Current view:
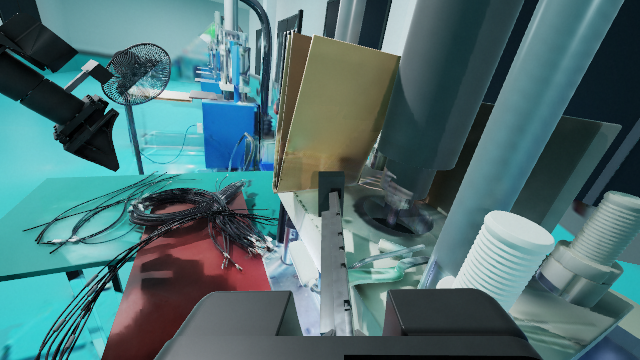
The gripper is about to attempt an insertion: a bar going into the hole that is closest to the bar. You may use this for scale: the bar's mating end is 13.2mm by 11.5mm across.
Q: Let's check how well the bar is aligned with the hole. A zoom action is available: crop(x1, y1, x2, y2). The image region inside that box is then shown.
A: crop(280, 130, 380, 230)
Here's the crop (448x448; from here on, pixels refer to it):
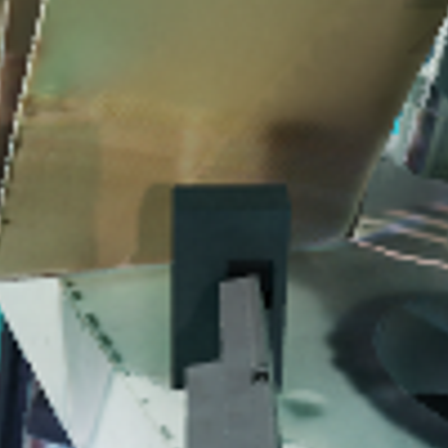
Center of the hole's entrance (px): (249, 284)
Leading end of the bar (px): (242, 297)
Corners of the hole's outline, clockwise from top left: (227, 261), (274, 261), (272, 307), (225, 307)
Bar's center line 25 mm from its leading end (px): (246, 340)
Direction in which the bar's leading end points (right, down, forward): [0.01, -0.42, 0.91]
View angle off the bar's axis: 29 degrees

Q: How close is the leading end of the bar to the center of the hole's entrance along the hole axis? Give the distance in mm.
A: Unclear from this far: probably 0 to 23 mm. A closer look would help.
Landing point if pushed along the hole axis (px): (240, 277)

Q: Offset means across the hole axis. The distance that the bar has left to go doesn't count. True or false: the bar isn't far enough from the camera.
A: True

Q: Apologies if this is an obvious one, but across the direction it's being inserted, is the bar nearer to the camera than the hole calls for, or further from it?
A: nearer

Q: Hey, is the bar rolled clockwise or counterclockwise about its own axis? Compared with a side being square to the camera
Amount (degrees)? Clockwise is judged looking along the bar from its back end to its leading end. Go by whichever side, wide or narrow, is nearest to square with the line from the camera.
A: Hard to tell from this view: probably between 7 degrees clockwise and 21 degrees counterclockwise. A closer look or another angle would help.

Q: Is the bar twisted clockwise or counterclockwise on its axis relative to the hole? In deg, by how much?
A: Can't tell exactly from this view: somewhere between 3 degrees counterclockwise and 32 degrees counterclockwise. I'd look again from closer, or from another side.
